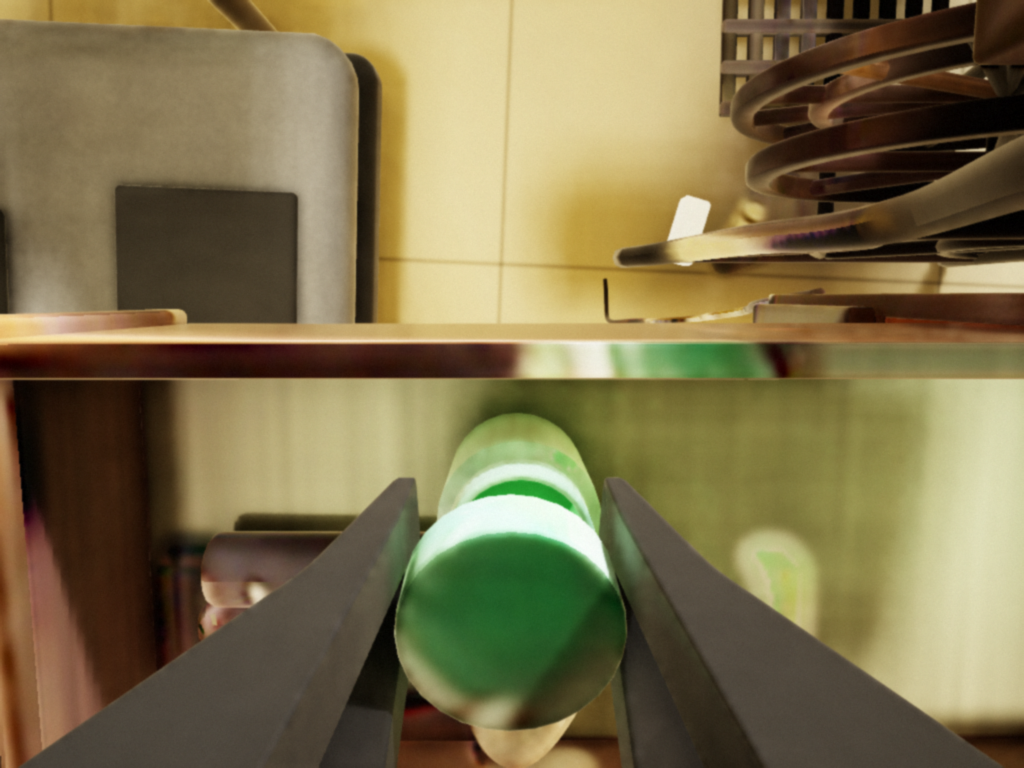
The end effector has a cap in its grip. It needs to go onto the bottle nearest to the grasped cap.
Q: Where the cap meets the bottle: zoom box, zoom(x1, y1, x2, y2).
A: zoom(300, 378, 690, 768)
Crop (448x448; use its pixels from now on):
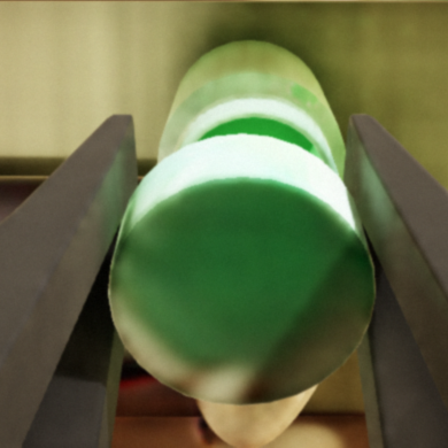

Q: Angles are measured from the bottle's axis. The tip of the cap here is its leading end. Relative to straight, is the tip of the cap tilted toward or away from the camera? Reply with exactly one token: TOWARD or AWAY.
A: TOWARD

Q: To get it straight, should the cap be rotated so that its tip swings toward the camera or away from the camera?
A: Away from the camera

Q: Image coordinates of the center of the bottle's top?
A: (253, 193)

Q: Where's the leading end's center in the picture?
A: (241, 242)

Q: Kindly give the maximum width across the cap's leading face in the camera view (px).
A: 241

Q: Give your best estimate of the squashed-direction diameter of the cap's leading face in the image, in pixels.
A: 212

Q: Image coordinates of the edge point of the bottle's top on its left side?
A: (165, 196)

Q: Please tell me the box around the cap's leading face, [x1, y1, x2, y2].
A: [121, 132, 361, 344]

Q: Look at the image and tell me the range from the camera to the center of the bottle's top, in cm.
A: 12.4 cm

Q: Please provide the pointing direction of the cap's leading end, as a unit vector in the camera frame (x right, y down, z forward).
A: [-0.01, -0.28, 0.96]

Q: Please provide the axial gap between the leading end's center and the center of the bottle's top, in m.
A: 0.0176

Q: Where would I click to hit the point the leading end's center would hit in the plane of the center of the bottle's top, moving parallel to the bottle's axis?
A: (241, 193)

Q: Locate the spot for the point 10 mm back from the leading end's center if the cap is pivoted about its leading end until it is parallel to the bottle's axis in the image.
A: (241, 278)

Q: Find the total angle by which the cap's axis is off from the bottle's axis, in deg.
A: 10
